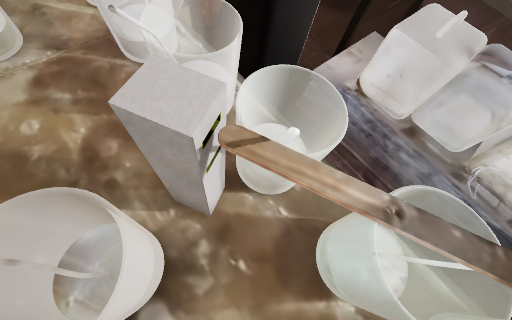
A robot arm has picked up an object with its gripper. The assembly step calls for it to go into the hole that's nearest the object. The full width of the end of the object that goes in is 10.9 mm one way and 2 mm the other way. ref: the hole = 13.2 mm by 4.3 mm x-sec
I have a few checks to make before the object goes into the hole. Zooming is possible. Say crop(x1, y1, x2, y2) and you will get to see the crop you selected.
crop(190, 80, 340, 230)
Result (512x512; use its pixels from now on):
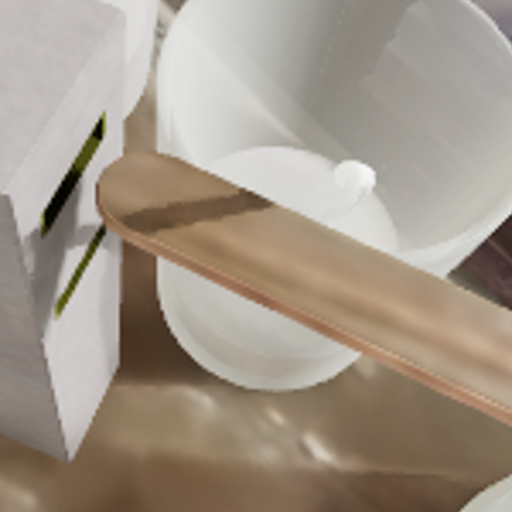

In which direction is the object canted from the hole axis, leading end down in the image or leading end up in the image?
up

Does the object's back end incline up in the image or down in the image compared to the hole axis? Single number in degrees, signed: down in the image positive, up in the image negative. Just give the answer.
3

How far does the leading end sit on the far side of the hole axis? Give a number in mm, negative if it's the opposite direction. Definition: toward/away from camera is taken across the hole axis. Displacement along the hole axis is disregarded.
-2.3

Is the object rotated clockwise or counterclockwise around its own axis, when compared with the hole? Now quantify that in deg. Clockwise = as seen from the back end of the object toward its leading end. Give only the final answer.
8° clockwise

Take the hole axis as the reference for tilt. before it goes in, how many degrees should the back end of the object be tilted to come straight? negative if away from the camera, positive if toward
-5°

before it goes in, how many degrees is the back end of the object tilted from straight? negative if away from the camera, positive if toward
+5°

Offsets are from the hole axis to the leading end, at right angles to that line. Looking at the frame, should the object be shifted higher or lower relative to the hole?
Lower

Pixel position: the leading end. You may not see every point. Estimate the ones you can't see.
(102, 174)

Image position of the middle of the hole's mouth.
(74, 173)

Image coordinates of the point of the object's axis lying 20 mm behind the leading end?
(285, 260)

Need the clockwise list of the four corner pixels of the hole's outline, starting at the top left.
(102, 114), (103, 138), (46, 234), (42, 213)

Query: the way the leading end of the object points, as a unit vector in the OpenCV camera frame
[-0.89, -0.43, 0.14]

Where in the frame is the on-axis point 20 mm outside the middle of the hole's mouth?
(255, 248)

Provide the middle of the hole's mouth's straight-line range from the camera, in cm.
8.1 cm

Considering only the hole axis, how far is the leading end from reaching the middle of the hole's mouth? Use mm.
3.3 mm

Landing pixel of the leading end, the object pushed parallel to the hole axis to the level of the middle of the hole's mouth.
(72, 161)

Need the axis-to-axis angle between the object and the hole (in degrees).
6
